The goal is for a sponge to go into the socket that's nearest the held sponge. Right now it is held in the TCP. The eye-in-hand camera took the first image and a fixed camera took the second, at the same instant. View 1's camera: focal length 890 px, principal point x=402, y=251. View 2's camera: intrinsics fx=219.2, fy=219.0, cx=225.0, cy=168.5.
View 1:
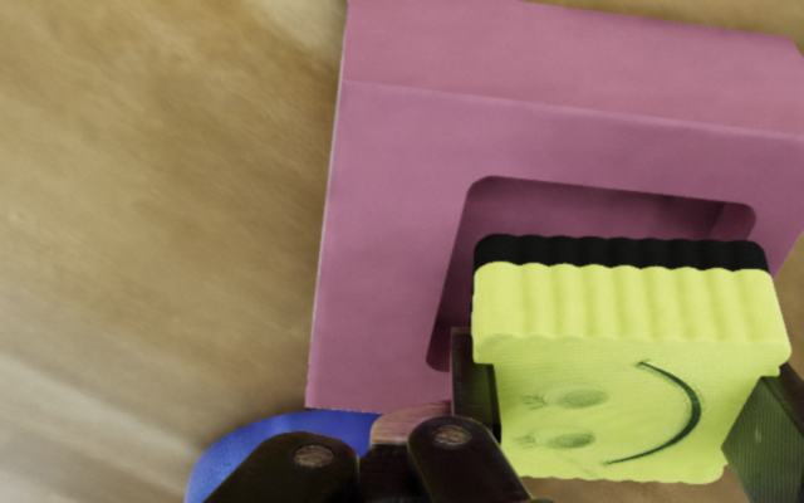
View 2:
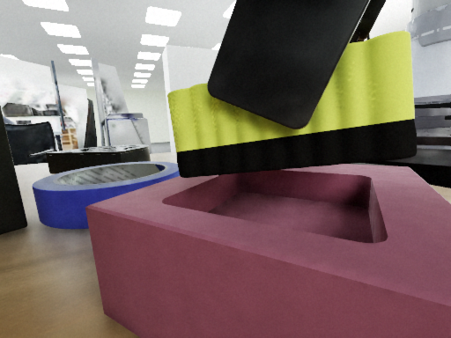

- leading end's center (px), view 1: x=599, y=320
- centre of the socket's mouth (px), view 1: x=578, y=295
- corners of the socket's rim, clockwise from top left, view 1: x=471, y=172, x=765, y=205, x=663, y=391, x=422, y=370
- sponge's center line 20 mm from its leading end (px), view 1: x=609, y=411
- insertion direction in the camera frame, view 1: [-0.01, -0.68, 0.73]
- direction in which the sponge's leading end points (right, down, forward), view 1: [0.05, -0.76, 0.64]
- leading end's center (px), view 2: x=286, y=158
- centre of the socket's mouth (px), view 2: x=277, y=187
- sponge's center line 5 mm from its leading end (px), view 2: x=284, y=143
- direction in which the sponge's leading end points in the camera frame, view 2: [0.14, 0.99, 0.10]
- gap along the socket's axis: 10.1 mm
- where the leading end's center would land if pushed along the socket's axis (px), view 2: x=286, y=189
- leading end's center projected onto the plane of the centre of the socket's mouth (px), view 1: x=590, y=284
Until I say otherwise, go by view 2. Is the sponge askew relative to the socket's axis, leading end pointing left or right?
right
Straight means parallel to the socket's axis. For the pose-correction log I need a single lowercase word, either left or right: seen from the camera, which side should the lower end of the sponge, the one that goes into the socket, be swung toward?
left
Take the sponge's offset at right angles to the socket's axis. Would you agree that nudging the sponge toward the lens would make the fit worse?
Yes
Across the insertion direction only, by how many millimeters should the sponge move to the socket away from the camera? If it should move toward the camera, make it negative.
+2.4 mm
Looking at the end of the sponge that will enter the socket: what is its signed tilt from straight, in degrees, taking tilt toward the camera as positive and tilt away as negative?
4°
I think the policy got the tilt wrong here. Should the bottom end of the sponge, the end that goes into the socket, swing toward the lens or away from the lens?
away
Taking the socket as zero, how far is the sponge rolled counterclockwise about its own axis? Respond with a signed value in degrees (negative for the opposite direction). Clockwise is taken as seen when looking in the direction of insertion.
9
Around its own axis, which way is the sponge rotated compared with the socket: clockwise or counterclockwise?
counterclockwise
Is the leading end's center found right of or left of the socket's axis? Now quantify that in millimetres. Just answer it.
right, 2.9 mm
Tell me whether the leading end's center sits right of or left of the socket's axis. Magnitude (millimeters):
right, 2.9 mm
